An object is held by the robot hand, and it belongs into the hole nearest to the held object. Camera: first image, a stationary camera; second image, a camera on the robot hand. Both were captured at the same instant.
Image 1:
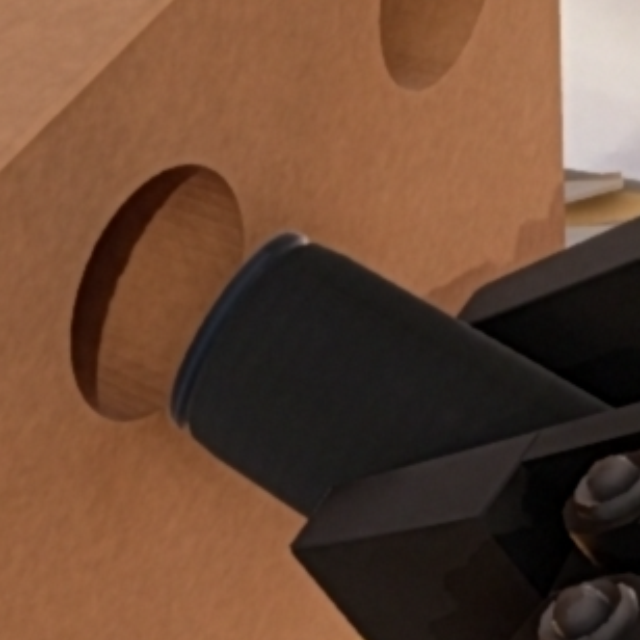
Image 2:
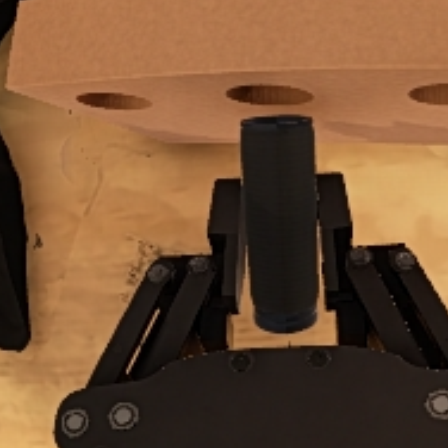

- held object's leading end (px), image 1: (233, 327)
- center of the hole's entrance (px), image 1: (163, 295)
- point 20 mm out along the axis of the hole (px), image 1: (364, 376)
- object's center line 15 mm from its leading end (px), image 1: (386, 422)
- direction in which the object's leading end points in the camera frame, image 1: [-0.79, -0.51, 0.35]
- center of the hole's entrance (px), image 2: (269, 95)
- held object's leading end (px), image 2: (276, 119)
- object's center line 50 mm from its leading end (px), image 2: (284, 291)
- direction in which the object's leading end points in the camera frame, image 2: [-0.05, -0.97, -0.24]
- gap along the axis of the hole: 5.8 mm
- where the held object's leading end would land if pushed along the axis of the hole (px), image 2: (277, 98)
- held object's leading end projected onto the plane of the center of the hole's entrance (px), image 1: (180, 306)

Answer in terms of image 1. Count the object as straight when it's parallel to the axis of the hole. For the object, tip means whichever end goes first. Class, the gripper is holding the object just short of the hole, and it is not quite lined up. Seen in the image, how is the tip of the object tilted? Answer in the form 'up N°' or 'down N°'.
up 10°

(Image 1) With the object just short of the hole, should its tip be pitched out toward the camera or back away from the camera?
Back away from the camera

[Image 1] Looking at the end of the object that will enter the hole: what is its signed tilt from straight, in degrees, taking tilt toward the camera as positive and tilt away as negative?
16°

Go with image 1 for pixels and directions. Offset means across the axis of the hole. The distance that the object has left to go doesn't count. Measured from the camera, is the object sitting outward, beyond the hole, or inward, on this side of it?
Outward

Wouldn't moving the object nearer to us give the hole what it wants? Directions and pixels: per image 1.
Yes

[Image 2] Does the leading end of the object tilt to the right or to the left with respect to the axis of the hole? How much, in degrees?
left, 5°
